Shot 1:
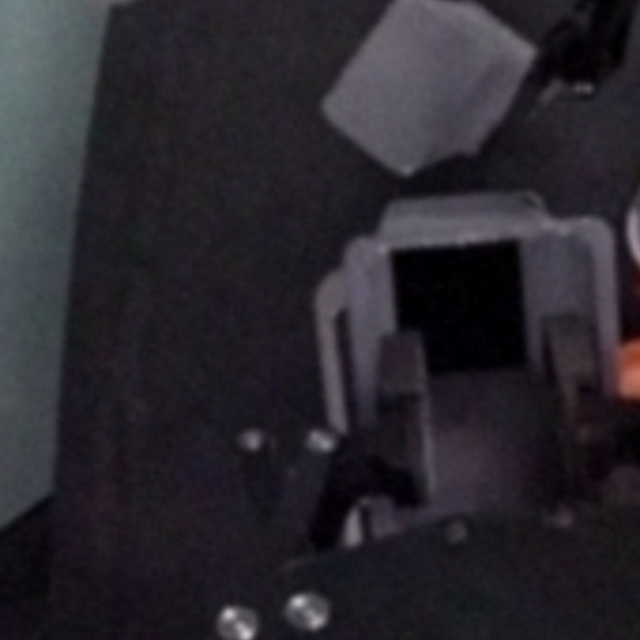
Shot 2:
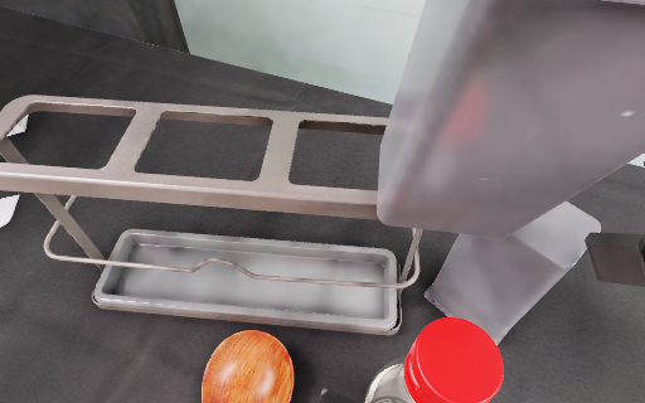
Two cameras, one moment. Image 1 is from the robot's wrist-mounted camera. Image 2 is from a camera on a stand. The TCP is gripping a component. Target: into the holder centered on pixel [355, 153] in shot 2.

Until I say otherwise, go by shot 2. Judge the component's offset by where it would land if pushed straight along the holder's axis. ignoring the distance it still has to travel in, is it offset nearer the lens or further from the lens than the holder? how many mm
nearer the lens, 16.5 mm
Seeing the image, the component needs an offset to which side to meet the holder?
The left
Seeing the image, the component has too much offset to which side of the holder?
The right
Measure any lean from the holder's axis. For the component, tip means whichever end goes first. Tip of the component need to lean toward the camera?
Yes
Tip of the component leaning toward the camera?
No
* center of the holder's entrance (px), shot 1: (404, 393)
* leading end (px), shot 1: (457, 286)
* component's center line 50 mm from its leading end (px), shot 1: (467, 317)
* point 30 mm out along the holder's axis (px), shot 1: (378, 426)
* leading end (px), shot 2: (443, 186)
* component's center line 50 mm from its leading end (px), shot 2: (492, 123)
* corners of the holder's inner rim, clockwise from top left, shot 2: (299, 119), (416, 126), (420, 194), (286, 184)
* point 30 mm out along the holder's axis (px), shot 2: (359, 105)
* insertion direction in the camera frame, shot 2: [0.00, 0.61, 0.79]
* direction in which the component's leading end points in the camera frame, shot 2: [-0.03, 0.37, 0.93]
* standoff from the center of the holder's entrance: 7.7 mm
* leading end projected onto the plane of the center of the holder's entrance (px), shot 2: (439, 196)
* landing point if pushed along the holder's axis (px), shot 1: (462, 280)
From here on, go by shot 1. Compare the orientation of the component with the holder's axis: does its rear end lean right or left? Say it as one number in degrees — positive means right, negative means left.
15
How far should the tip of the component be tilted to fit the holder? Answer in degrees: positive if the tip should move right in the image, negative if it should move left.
+15°
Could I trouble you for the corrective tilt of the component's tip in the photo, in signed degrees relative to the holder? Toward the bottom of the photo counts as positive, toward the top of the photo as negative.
-5°
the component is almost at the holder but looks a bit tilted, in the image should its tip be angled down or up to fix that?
its tip should be angled up.
